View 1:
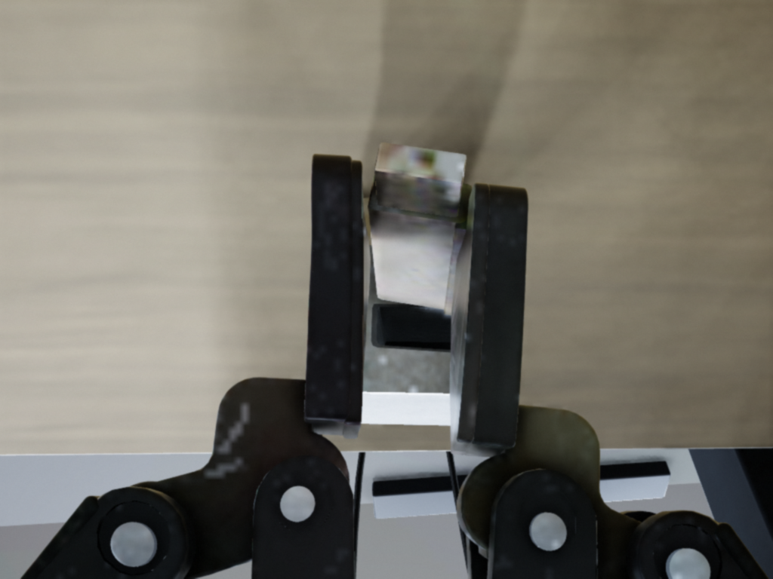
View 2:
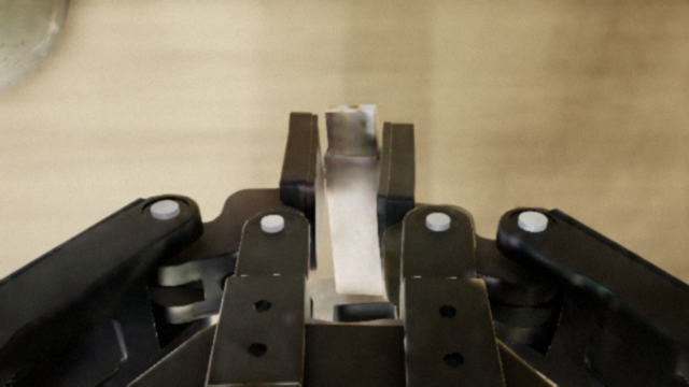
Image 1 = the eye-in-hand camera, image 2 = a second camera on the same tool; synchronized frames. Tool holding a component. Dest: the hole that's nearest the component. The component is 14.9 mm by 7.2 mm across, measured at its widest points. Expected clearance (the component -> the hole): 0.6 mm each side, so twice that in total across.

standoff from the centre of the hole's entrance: 3.3 mm
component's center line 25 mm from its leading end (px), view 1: (419, 243)
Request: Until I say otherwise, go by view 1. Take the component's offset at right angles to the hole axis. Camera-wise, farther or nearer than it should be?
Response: Farther
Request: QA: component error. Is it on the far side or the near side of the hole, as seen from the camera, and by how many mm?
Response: Far side, 6.2 mm
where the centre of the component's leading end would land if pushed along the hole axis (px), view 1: (417, 296)
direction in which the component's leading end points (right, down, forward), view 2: [0.07, 0.87, 0.49]
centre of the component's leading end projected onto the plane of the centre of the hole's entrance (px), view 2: (365, 299)
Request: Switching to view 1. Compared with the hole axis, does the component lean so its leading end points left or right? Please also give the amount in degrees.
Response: 1° left
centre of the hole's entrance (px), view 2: (366, 314)
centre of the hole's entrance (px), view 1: (418, 328)
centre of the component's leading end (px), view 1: (417, 292)
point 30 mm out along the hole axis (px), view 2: (357, 221)
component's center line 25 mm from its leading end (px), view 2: (359, 211)
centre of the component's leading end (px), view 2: (364, 290)
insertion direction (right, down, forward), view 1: [0.05, 0.29, 0.96]
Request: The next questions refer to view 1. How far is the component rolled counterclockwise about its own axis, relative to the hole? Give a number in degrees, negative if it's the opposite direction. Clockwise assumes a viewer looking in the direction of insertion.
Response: -8
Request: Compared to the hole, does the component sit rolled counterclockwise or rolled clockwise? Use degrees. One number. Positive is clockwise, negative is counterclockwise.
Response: 8
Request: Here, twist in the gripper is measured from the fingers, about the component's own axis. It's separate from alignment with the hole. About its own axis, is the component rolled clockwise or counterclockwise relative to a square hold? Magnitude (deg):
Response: 8° clockwise
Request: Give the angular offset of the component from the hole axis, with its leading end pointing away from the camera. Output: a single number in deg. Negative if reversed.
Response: -2
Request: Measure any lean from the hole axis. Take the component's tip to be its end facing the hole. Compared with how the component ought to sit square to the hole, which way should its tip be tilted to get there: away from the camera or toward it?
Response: Away from the camera
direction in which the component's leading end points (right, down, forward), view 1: [0.02, 0.32, 0.95]
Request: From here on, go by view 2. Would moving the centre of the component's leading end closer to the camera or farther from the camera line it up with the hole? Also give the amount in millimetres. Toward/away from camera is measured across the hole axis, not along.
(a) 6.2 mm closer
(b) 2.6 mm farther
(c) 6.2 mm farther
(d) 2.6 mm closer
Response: a
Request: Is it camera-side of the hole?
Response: No.
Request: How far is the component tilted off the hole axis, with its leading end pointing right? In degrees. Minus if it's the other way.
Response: -1
